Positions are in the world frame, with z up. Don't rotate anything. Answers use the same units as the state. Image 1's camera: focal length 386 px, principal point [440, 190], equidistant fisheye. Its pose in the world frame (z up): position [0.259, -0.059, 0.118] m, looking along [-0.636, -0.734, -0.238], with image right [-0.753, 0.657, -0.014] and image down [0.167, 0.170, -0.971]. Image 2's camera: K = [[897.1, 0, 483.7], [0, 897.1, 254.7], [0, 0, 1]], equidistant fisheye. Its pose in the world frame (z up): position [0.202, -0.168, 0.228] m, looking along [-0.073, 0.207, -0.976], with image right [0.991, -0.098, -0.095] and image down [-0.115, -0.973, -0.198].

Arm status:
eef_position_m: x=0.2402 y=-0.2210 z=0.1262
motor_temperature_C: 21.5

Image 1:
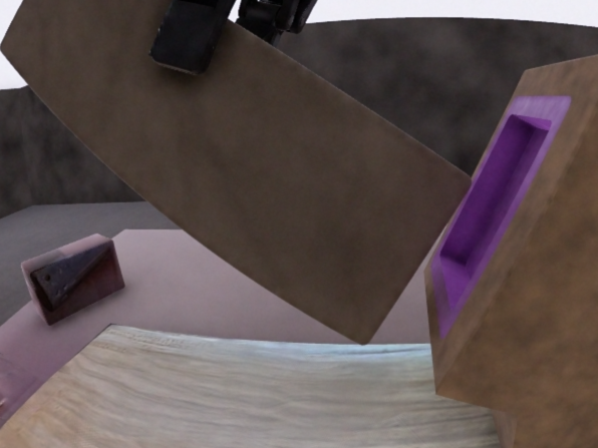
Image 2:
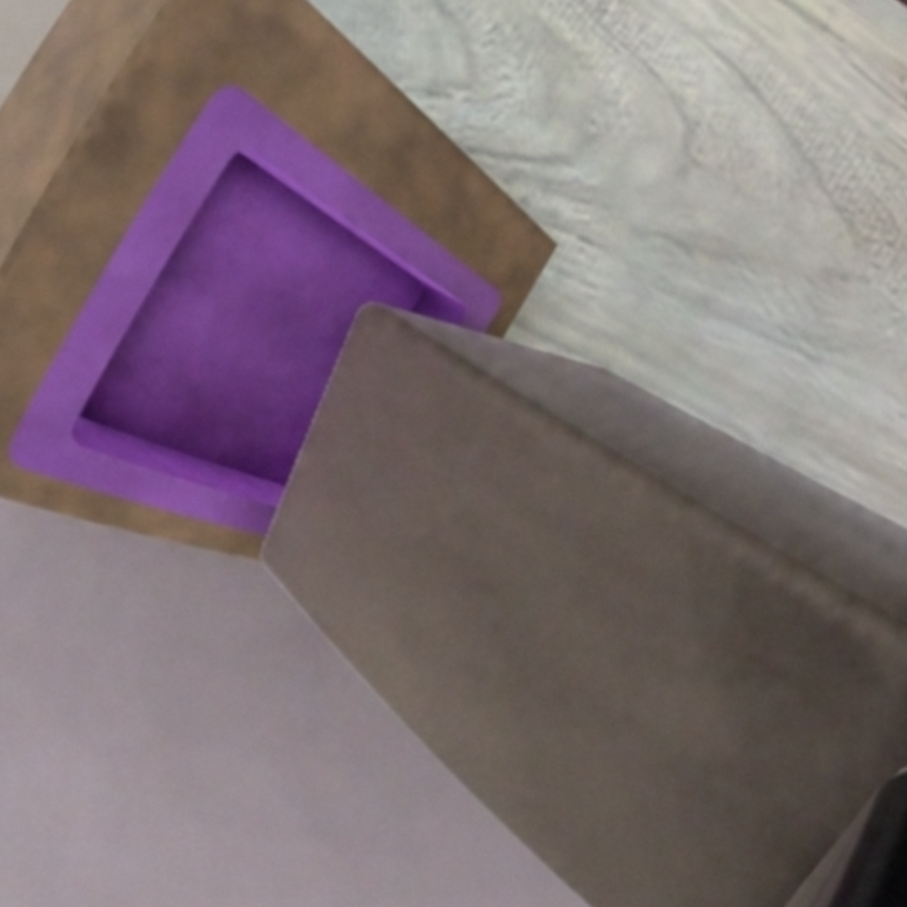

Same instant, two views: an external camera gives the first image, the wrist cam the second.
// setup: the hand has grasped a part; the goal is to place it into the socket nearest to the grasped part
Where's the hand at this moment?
x=0.2402 y=-0.2210 z=0.1262
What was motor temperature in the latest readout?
21.5 C
